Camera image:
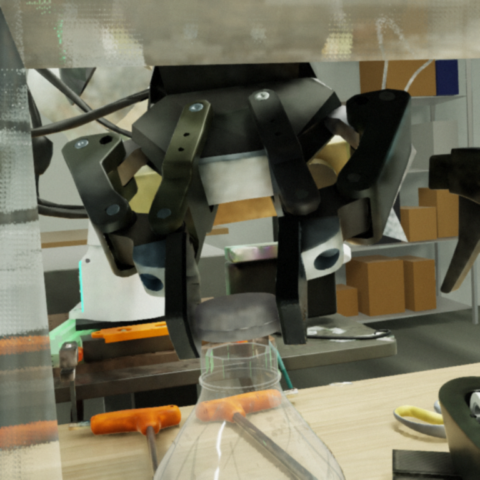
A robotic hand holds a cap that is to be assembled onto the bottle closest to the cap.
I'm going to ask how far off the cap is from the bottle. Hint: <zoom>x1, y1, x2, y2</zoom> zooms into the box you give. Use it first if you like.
<zoom>160, 220, 310, 370</zoom>
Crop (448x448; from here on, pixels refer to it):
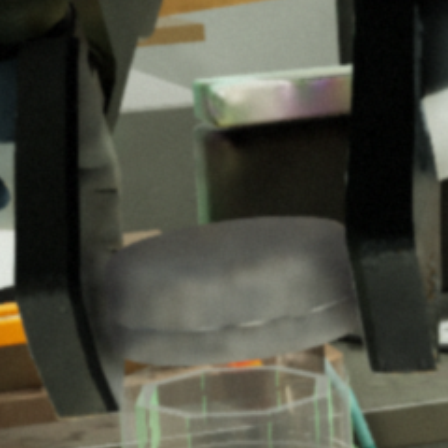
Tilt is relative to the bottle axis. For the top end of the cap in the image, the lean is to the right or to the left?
left
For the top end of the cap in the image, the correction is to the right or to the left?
right
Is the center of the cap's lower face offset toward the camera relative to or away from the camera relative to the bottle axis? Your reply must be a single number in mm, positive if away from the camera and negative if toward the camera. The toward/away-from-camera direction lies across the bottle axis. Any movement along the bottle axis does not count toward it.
-2.2
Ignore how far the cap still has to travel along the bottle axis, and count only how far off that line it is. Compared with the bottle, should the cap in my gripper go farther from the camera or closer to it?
It should go farther from the camera.
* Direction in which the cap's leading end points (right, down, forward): [0.13, 0.99, 0.10]
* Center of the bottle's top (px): (233,390)
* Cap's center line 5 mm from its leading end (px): (233,283)
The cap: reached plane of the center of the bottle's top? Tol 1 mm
No
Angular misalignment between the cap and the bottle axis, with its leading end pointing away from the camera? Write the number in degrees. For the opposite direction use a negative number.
0
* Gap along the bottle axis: 6.7 mm
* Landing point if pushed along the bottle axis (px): (243,395)
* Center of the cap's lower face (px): (239,331)
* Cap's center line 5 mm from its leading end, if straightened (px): (236,283)
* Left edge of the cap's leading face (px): (112,348)
